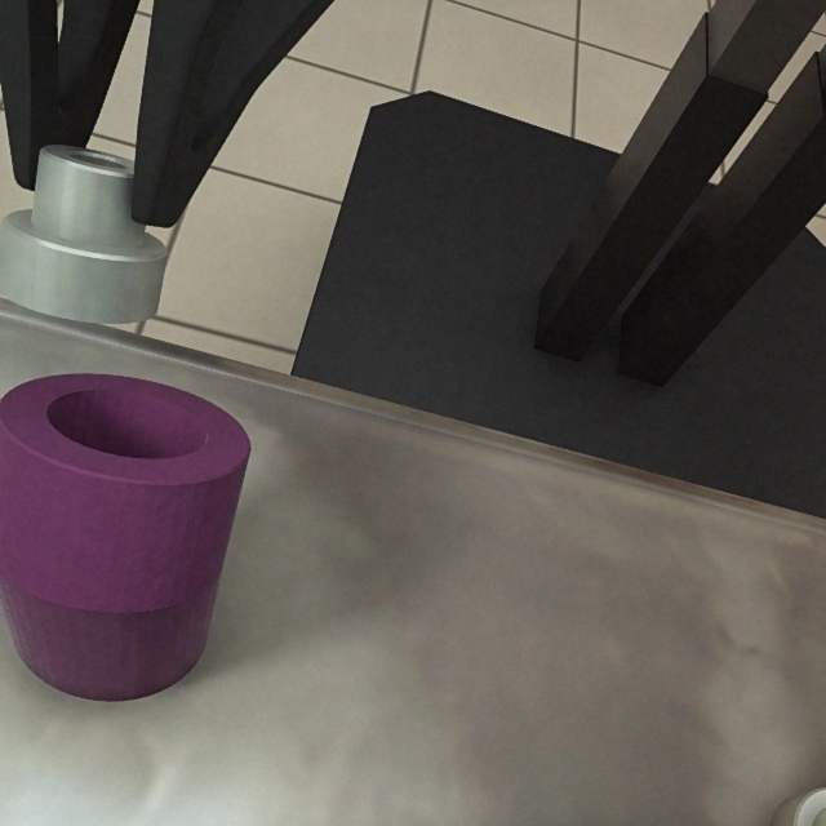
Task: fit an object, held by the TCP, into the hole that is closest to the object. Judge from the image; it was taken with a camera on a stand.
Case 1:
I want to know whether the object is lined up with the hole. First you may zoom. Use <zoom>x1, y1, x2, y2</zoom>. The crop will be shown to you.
<zoom>0, 110, 490, 600</zoom>
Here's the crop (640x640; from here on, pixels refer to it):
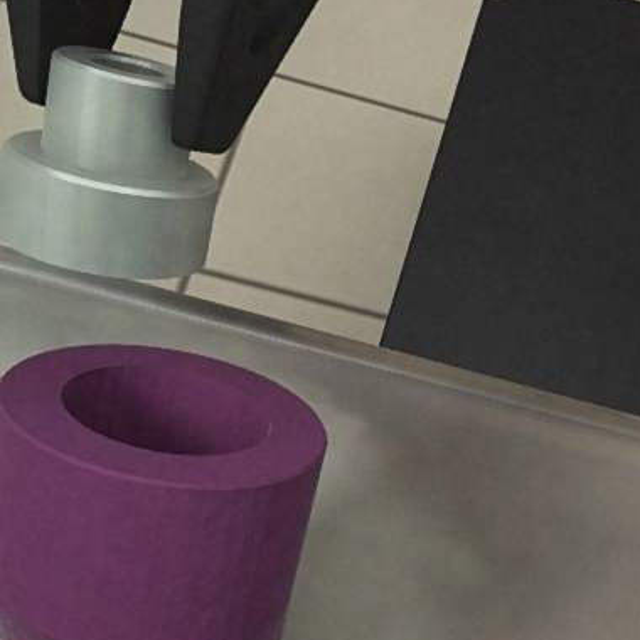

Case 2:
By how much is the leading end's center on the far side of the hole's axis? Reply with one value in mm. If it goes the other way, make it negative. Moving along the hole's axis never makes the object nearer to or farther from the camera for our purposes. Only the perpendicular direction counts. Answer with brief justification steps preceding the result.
Leading end at [102, 242], hole at [169, 407]
Gap along the axis ≈ 24.8 mm
Pushed straight in, it lands at [78, 395]
Its miss has a component of 2.2 px towards the camera
Scale that way ≈ 2.67 px/mm
Offset = 2.2 / 2.67 = 0.8 mm
Final answer: -0.8
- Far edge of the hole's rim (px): [173, 368]
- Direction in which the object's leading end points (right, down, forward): [-0.26, 0.90, 0.34]
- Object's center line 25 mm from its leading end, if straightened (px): [129, 72]
